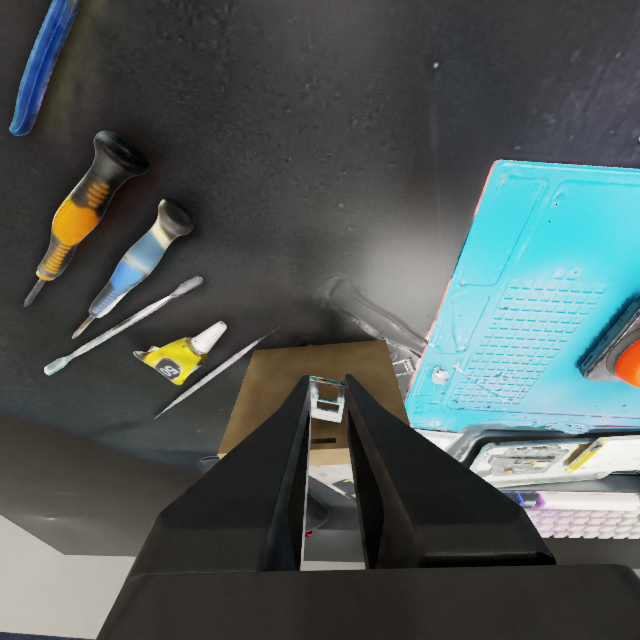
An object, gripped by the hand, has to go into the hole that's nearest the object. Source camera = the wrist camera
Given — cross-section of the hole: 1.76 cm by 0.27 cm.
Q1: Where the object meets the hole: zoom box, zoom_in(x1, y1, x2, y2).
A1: zoom_in(260, 340, 410, 490)
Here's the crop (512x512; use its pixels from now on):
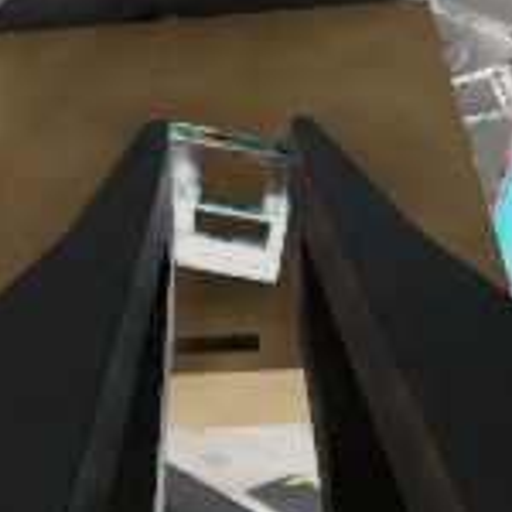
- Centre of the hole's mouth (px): x=201, y=345
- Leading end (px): x=225, y=270
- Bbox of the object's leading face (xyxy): [174, 256, 276, 284]
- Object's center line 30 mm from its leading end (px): x=234, y=170
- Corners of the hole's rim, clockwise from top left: x=144, y=339, x=258, y=334, x=259, y=351, x=143, y=356
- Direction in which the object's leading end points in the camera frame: [-0.02, 0.70, 0.71]
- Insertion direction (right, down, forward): [0.13, 0.82, 0.56]
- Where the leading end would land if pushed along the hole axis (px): x=230, y=296

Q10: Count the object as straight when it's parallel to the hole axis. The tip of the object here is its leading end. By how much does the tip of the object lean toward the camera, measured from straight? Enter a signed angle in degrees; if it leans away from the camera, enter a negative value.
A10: -12°

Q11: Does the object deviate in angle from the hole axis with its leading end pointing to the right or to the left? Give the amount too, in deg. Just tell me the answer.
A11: Left, 6 deg

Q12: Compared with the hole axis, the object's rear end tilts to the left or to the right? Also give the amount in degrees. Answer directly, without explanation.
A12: Right, 6 deg

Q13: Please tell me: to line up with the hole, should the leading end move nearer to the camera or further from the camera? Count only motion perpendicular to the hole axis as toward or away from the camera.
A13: Nearer

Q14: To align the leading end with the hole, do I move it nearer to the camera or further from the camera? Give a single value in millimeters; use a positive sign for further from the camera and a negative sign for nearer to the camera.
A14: -7

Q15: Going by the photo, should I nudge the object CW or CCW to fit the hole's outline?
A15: Nudge it 10° CCW.

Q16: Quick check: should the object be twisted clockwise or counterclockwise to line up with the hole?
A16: counterclockwise

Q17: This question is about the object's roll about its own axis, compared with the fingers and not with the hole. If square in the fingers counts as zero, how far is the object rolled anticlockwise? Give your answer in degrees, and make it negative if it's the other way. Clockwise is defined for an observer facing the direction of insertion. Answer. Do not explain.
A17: -12

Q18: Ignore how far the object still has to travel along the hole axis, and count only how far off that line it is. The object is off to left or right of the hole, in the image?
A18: Right
